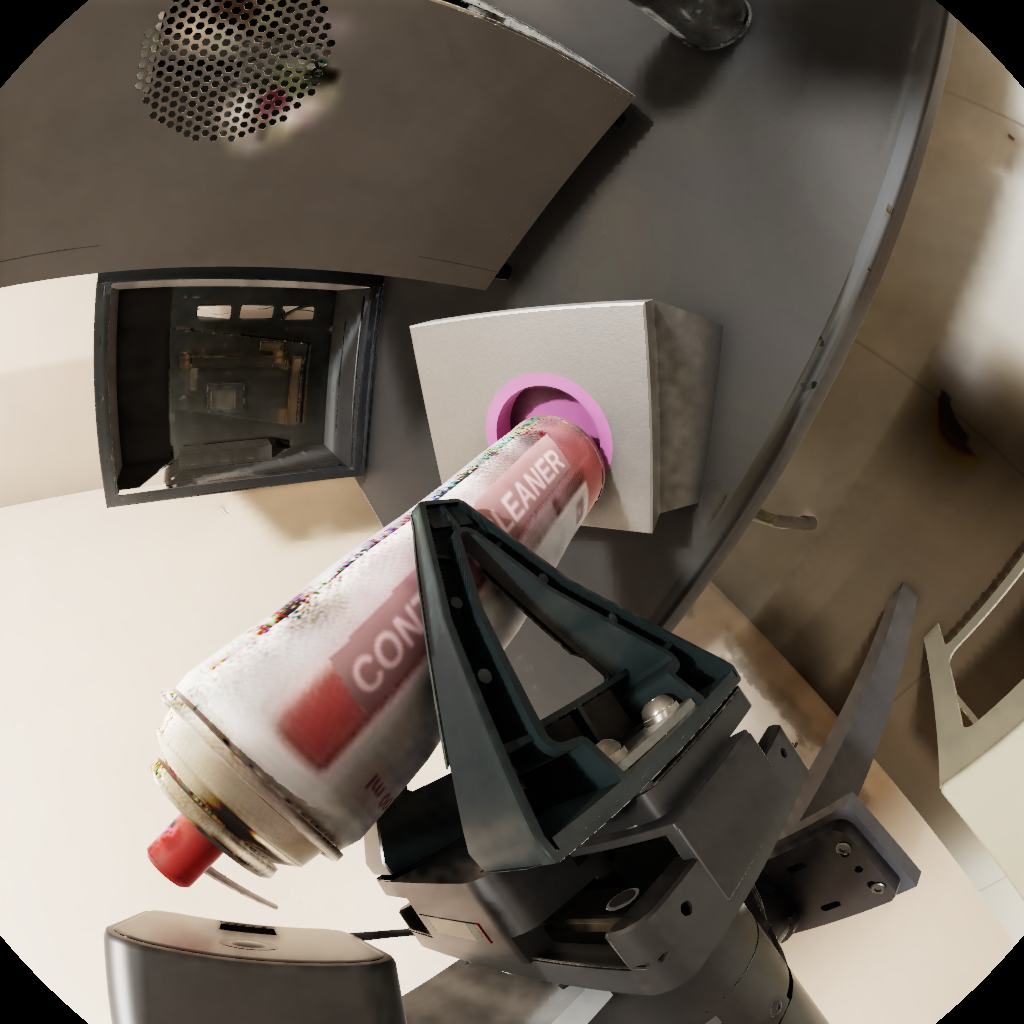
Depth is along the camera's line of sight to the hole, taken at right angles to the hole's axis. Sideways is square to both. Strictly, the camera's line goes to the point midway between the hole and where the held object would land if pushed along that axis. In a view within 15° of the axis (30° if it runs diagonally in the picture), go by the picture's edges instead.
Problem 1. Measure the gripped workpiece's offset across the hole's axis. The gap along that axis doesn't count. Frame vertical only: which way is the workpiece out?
Toward the bottom
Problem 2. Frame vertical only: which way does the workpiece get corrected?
Toward the top
